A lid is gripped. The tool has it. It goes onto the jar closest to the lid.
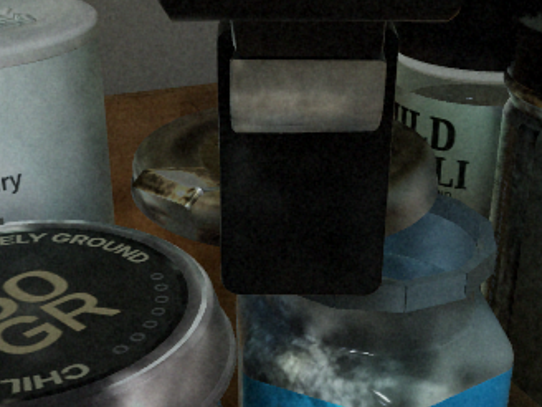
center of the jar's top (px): (374,227)
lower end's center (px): (285,183)
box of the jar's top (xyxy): [253, 181, 496, 286]
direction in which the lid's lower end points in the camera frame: [-0.01, 0.88, 0.47]
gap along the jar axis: 11.6 mm
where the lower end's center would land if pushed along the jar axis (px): (284,247)

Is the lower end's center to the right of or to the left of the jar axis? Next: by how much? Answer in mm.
15.2 mm left

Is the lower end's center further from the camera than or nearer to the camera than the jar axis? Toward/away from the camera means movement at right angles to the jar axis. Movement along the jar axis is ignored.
nearer

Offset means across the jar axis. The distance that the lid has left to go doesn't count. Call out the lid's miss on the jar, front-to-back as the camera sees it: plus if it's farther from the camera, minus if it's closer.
-8.8 mm

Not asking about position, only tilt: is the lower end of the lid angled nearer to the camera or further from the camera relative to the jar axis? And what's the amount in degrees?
1° further
